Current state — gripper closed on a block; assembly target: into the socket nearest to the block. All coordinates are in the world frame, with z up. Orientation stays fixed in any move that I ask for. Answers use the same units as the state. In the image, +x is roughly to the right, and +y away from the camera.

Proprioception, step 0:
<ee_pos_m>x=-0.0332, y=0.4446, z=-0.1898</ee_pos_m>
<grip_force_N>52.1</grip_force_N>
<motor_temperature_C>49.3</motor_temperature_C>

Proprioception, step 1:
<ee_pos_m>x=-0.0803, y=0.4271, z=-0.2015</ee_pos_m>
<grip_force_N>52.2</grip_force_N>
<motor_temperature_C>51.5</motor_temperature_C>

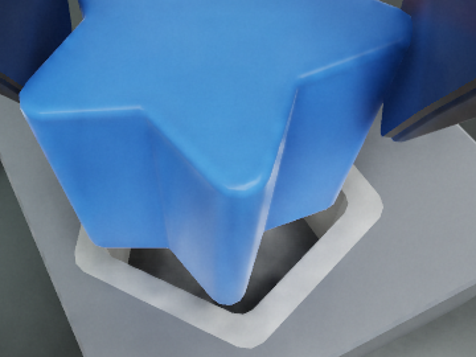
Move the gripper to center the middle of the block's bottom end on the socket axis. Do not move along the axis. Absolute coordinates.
x=-0.0783, y=0.4267, z=-0.2015
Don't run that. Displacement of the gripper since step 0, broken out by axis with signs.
x=-0.0471, y=-0.0175, z=-0.0117
